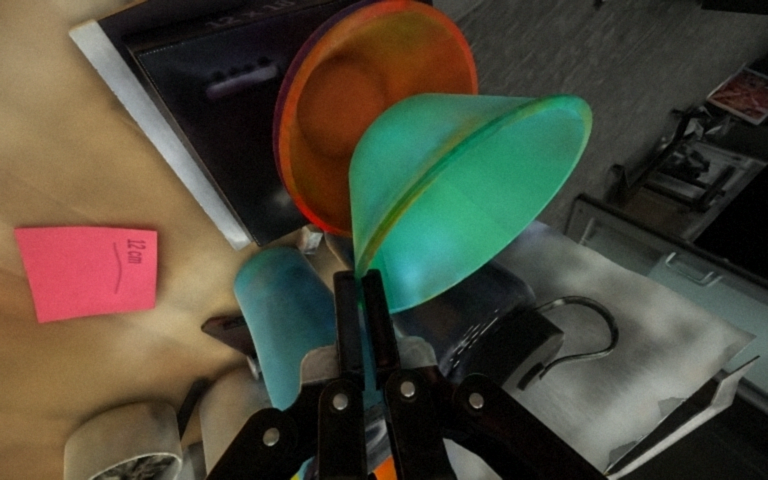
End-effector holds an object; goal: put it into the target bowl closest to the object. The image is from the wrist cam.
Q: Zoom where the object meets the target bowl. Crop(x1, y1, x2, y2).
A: crop(180, 0, 540, 360)
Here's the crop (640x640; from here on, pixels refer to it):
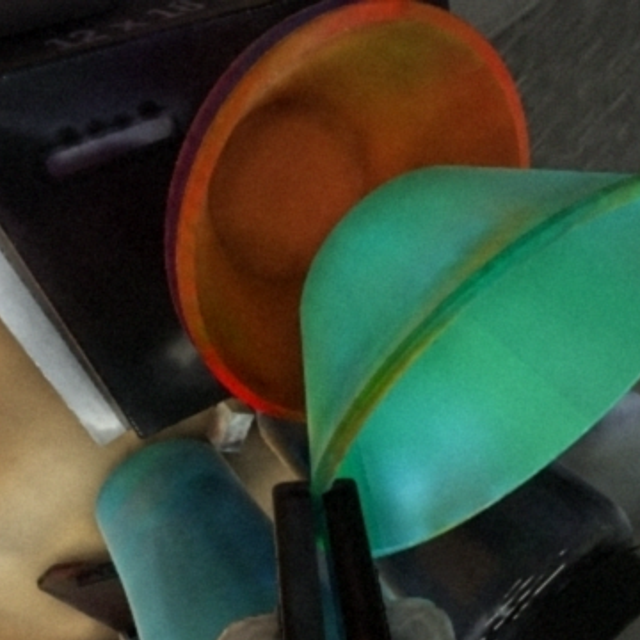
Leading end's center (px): [395, 269]
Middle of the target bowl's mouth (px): [379, 249]
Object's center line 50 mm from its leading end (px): [508, 389]
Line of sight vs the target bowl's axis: 41 degrees
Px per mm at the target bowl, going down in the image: 3.5
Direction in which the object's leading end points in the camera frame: [-0.54, -0.71, 0.45]
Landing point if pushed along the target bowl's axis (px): [375, 256]
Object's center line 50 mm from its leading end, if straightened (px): [521, 348]
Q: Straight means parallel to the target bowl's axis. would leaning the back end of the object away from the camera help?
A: no
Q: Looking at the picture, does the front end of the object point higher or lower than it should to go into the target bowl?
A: higher
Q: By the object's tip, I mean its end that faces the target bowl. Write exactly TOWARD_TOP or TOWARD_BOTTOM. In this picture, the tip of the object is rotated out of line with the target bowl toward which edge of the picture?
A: TOWARD_TOP
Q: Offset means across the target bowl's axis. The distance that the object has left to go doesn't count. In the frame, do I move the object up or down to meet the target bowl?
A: up
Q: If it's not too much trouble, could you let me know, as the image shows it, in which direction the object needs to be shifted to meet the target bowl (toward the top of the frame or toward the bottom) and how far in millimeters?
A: Toward the top of the frame, 2 mm
